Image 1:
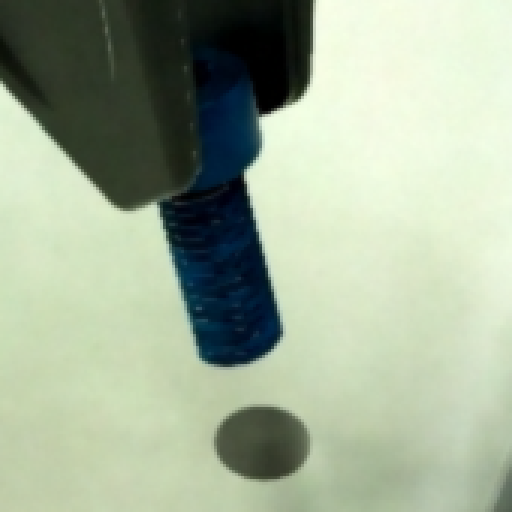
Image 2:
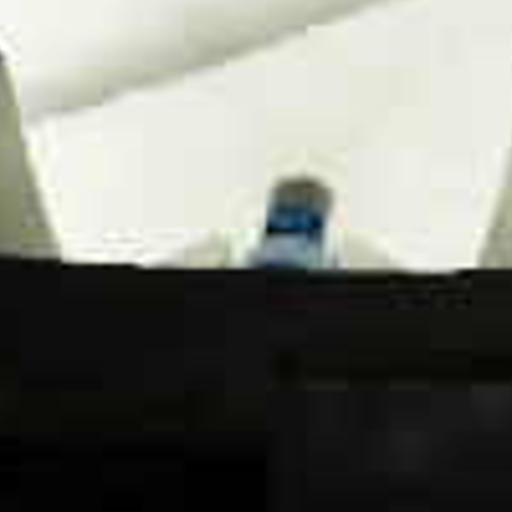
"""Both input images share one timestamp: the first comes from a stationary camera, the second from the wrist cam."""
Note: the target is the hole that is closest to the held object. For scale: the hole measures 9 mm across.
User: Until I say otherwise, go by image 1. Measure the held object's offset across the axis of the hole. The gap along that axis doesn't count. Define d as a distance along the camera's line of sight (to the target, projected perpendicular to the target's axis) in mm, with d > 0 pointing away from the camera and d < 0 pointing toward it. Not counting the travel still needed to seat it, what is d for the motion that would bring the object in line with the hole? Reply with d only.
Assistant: -2.7
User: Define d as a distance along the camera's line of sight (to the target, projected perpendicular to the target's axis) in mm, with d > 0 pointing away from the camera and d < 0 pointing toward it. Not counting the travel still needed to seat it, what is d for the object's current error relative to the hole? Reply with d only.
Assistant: 2.7
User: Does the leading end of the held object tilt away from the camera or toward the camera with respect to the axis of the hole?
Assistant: Toward
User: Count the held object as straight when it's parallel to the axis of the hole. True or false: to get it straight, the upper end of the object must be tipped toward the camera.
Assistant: True
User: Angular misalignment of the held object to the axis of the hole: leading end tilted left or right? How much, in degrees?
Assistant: 12.7° right
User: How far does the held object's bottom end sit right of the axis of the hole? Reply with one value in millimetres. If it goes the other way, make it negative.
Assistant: -2.3
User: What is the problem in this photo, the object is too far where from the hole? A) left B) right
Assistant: A
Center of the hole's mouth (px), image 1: (263, 441)
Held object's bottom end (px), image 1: (240, 343)
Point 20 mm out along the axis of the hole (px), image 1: (267, 298)
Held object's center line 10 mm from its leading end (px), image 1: (218, 253)
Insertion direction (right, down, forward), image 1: [-0.01, 0.67, 0.74]
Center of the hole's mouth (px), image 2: (299, 203)
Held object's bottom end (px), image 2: (294, 229)
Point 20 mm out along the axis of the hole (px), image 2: (298, 203)
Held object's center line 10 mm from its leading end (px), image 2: (290, 255)
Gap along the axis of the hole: 10.9 mm
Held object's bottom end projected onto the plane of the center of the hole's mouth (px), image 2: (296, 228)
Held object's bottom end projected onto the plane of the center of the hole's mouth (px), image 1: (239, 419)
